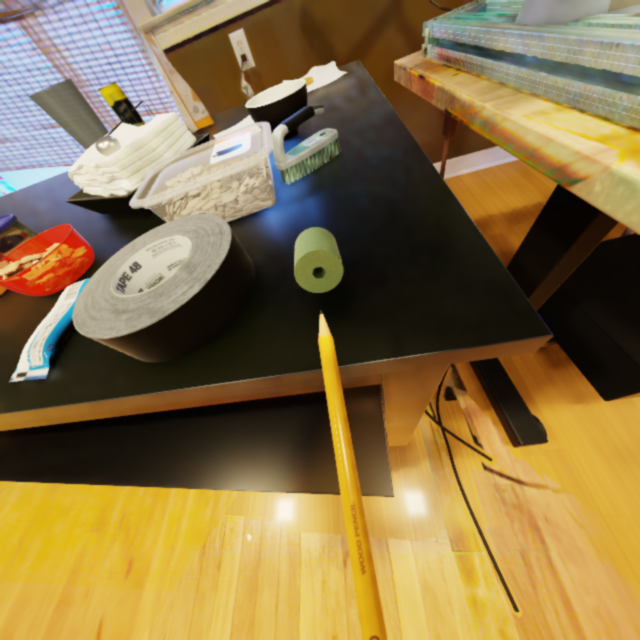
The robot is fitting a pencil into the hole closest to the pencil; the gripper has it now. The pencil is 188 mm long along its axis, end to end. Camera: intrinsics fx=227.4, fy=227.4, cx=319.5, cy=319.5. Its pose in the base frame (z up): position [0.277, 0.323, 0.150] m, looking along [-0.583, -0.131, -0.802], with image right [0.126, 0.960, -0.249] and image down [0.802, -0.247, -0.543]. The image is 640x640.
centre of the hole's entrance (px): (319, 272)
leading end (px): (320, 310)
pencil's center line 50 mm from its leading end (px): (336, 406)
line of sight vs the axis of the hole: 30.5 degrees
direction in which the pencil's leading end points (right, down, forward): [-0.14, -0.88, 0.46]
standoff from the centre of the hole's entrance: 45.6 mm
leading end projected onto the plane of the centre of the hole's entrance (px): (316, 268)
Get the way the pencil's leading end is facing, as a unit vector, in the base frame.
[-0.99, 0.02, 0.14]
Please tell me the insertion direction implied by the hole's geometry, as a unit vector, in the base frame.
[-0.98, 0.00, -0.21]
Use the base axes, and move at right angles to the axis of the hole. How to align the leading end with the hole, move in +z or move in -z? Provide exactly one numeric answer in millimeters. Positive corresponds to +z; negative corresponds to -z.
-3.9
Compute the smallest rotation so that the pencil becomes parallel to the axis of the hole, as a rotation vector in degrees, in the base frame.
[0, -20, 1]
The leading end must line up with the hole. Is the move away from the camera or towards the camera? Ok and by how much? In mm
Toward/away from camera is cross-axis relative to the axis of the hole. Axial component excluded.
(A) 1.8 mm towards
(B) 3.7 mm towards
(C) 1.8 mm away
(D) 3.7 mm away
D
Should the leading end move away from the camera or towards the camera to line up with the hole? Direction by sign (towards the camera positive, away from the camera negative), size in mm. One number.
-3.7
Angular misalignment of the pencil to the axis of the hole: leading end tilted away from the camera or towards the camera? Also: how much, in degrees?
towards, 20.3 degrees
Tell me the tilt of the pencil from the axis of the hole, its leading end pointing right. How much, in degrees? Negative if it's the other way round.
-2.2
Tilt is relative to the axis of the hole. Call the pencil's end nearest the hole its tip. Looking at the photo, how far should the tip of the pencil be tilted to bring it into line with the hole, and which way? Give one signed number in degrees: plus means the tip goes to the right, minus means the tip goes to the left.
2.2°
